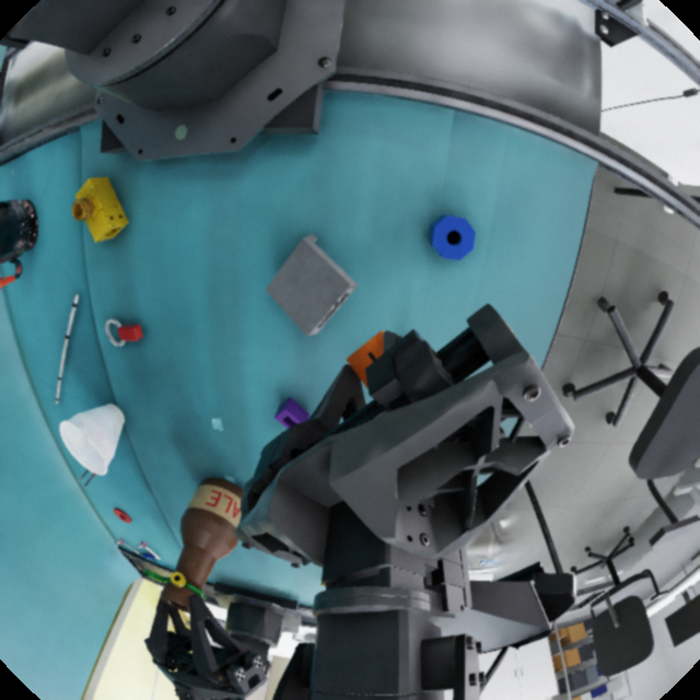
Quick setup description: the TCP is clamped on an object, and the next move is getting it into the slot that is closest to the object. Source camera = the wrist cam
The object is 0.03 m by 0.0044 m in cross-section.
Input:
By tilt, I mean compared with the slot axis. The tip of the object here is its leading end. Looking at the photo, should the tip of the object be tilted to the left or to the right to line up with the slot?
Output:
To the left.
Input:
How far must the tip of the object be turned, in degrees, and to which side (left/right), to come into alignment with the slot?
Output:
7 degrees, left
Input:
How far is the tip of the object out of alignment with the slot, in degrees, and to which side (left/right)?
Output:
7 degrees, right
